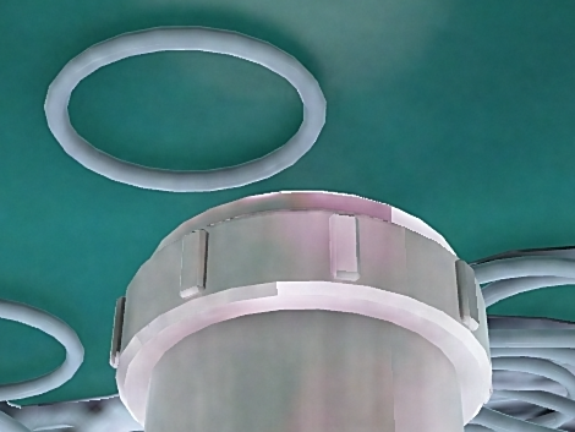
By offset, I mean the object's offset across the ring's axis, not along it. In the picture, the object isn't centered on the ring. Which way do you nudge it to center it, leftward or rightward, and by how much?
Leftward, 10 mm
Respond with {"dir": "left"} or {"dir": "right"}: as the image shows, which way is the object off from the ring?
{"dir": "right"}
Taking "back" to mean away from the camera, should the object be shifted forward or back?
forward
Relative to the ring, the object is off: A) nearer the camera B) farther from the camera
B
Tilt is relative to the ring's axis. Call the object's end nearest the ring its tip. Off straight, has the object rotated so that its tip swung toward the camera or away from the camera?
Away from the camera
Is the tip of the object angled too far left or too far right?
Too far right
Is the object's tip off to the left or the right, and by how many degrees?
The right, 2°
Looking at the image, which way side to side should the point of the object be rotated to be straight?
Left
